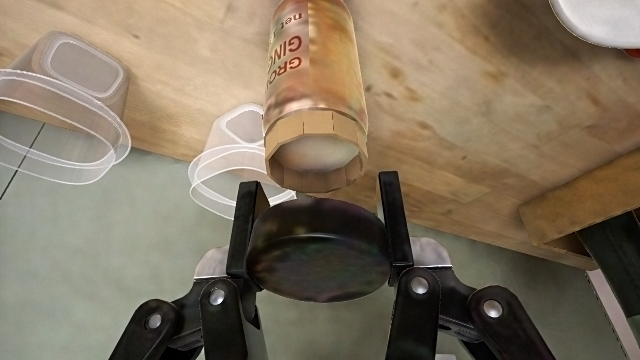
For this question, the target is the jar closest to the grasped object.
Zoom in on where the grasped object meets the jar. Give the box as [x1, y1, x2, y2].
[170, 70, 410, 310]
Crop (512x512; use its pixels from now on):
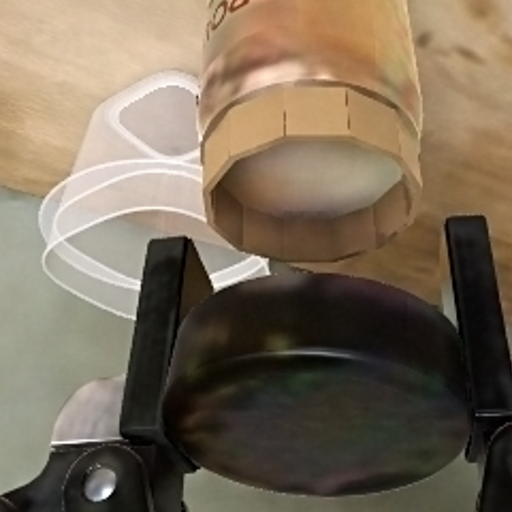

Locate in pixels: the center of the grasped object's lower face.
[320, 356]

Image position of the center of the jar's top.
[313, 206]

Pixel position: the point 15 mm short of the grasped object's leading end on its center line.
[316, 440]

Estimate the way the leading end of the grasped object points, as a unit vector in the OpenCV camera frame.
[0.04, -0.76, 0.65]

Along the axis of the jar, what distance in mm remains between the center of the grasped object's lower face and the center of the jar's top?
31 mm

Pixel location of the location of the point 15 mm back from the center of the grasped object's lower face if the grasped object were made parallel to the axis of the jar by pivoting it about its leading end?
[324, 445]

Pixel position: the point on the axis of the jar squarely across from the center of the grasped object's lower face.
[321, 355]

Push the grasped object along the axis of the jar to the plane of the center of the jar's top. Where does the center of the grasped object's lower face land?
[312, 208]

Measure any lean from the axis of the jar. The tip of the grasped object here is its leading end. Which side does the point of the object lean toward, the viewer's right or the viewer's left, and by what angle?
The viewer's right, 4.7°

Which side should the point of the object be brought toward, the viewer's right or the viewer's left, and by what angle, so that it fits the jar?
The viewer's left, 4.7°

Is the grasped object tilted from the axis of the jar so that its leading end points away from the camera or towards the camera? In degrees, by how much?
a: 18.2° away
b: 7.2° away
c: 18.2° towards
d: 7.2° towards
b

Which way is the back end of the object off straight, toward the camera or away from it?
Toward the camera, by 7.2°.
